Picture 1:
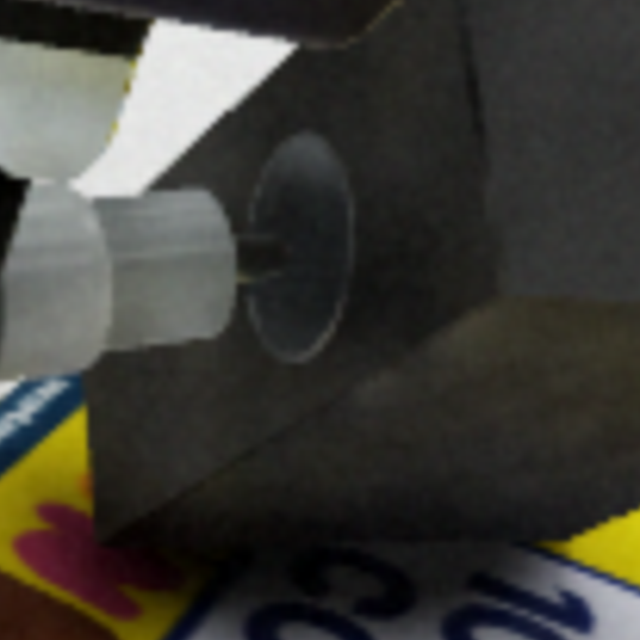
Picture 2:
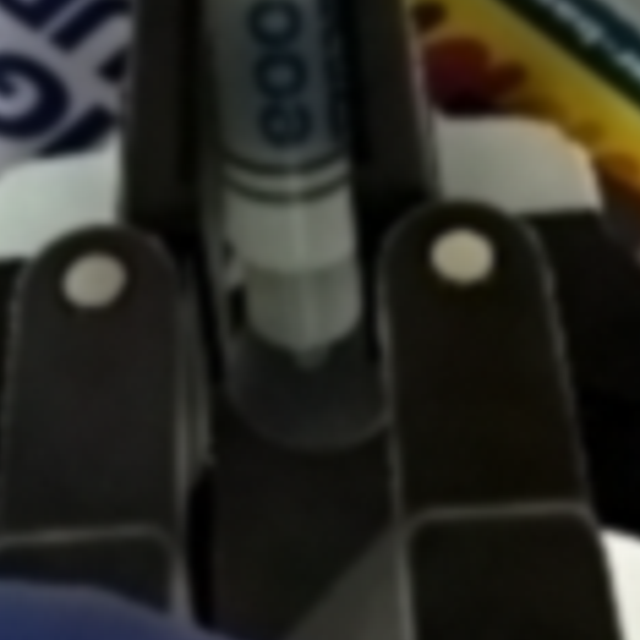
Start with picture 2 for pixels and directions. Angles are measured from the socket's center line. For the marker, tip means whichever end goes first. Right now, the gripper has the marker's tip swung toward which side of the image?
Right

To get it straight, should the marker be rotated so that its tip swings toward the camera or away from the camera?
Away from the camera
